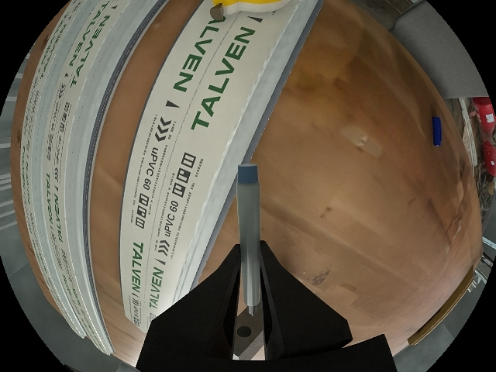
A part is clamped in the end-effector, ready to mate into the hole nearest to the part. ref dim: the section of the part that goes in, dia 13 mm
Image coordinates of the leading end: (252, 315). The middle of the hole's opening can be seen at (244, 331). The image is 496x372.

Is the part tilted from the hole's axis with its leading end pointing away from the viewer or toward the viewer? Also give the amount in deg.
0°
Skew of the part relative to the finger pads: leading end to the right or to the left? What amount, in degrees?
right, 1°
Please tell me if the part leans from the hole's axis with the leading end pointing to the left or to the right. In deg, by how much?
right, 1°
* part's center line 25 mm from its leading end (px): (251, 299)
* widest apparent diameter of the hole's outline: 15 px
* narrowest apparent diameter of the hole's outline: 11 px
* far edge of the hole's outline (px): (244, 325)
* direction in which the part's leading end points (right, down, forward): [0.03, 0.97, 0.26]
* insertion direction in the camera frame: [0.01, 0.97, 0.26]
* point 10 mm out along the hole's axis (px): (243, 327)
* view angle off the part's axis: 33°
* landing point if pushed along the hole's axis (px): (252, 330)
